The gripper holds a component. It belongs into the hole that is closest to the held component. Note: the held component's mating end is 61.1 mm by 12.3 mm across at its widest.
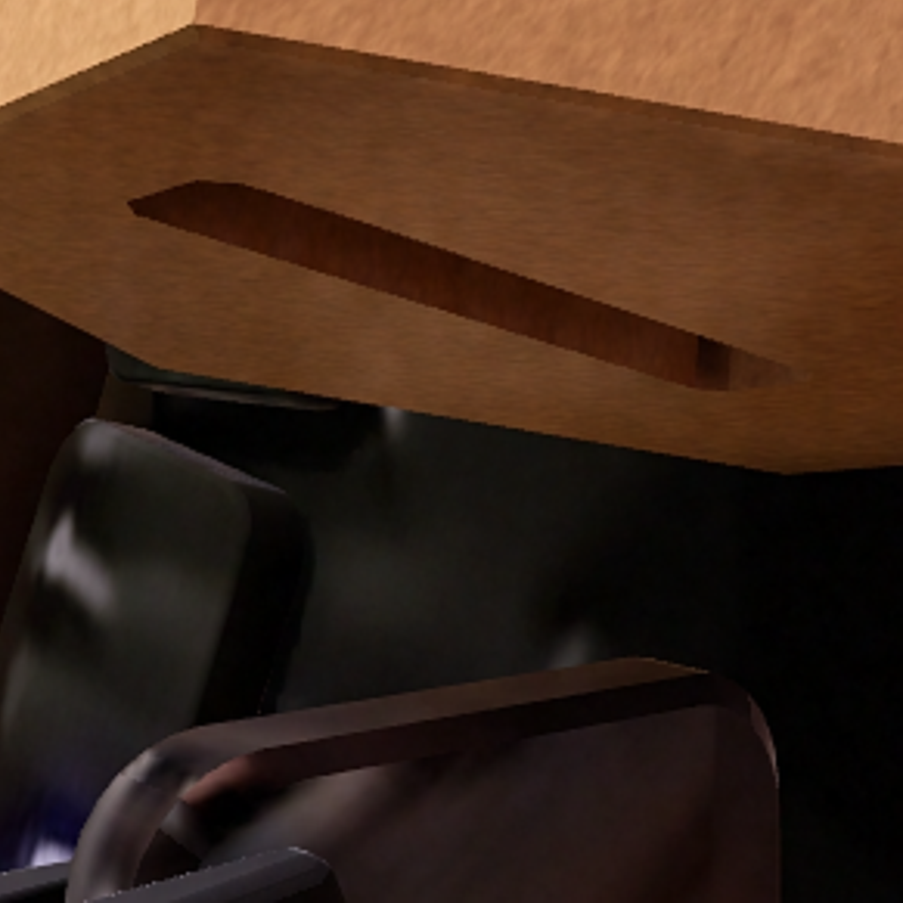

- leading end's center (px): (463, 696)
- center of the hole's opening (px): (503, 301)
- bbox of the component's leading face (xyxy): [156, 647, 724, 758]
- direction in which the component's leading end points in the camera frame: [0.01, -1.00, 0.02]
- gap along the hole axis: 30.5 mm
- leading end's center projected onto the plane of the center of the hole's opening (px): (505, 302)
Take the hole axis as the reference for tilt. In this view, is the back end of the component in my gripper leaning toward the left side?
No
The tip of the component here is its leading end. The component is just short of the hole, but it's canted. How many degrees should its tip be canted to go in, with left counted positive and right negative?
-5°
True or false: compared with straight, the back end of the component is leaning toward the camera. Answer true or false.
false
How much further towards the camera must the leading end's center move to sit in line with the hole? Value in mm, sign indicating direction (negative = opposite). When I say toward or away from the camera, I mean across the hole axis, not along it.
0.5
